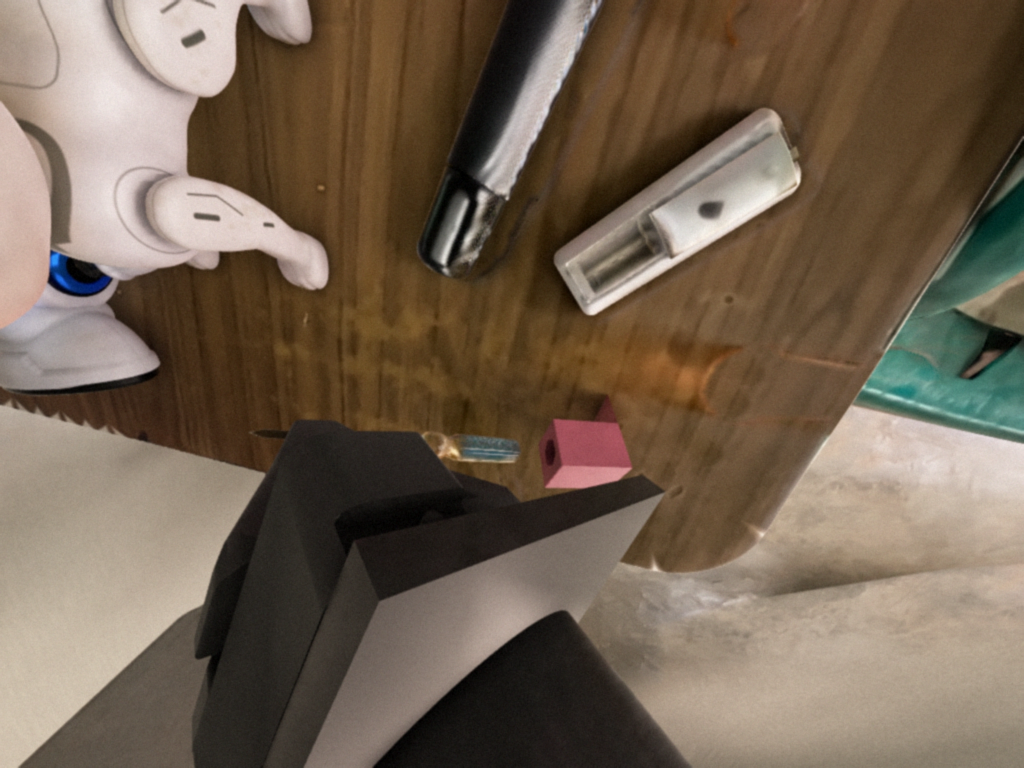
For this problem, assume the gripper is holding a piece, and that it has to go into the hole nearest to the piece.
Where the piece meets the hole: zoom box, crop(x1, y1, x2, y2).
crop(420, 330, 600, 510)
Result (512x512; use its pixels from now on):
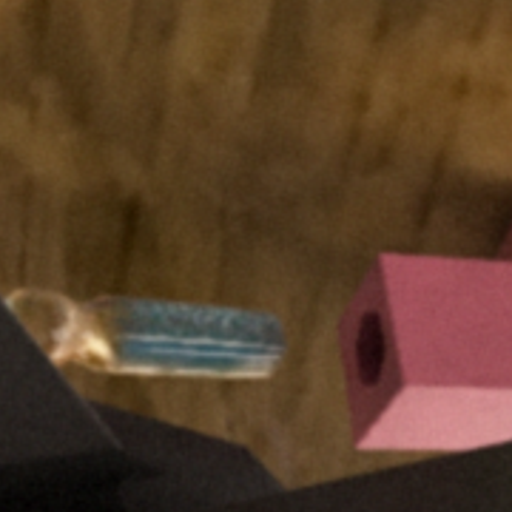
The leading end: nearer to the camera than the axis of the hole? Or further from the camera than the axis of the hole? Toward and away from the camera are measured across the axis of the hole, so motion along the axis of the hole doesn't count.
further
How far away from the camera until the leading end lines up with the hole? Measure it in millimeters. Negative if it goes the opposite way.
-6
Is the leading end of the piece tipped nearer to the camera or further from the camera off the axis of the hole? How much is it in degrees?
further, 28 degrees
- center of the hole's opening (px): (369, 348)
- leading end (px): (272, 344)
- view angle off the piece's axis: 48 degrees
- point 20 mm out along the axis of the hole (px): (268, 344)
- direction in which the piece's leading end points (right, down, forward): [0.74, 0.18, 0.64]
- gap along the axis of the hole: 18 mm
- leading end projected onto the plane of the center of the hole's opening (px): (359, 348)
